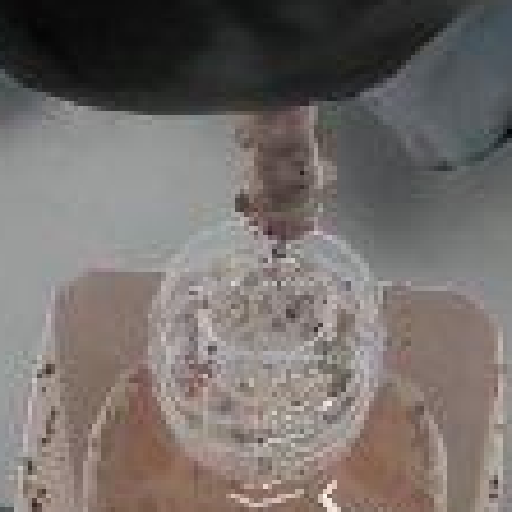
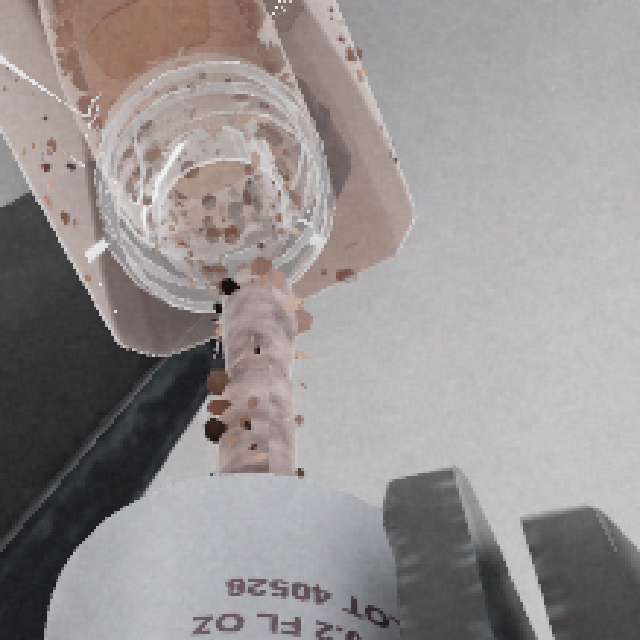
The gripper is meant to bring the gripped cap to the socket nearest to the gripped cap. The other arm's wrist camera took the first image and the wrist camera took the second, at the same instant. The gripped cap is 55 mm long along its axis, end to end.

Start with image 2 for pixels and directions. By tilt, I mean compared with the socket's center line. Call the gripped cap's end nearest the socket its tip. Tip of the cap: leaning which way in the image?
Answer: Right
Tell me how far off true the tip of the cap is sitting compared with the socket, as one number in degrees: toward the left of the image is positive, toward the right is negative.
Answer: -10°
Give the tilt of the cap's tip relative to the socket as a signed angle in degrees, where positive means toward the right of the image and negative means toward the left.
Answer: +10°
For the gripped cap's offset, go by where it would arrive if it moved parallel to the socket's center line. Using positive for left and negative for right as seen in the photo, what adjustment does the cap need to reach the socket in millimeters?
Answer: +0.6 mm
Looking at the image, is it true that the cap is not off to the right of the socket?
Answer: No
